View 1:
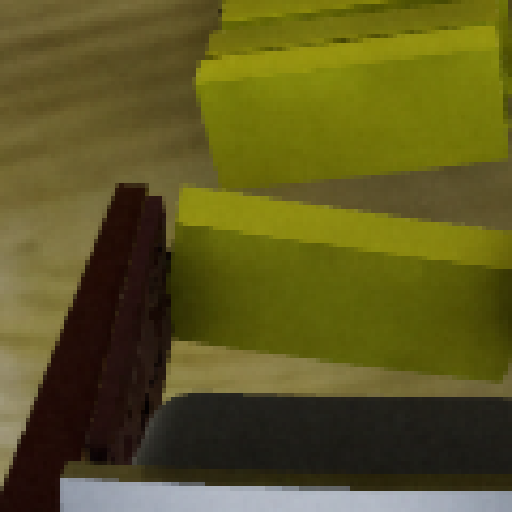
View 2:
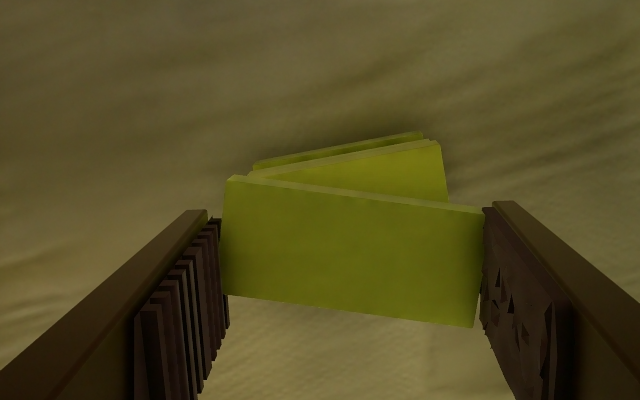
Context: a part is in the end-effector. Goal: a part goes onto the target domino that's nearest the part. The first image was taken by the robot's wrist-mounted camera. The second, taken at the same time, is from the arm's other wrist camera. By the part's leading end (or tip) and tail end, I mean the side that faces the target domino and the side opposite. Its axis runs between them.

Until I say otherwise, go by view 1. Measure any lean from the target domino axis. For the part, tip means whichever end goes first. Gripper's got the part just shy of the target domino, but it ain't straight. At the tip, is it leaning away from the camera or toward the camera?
Toward
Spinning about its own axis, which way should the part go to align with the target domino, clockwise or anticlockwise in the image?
It should go anticlockwise.
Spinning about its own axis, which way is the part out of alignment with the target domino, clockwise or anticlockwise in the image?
It's out clockwise.
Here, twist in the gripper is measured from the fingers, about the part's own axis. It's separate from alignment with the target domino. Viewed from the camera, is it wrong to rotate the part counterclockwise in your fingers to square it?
No
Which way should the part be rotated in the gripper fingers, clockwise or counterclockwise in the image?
Counterclockwise
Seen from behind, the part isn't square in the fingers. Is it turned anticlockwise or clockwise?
clockwise
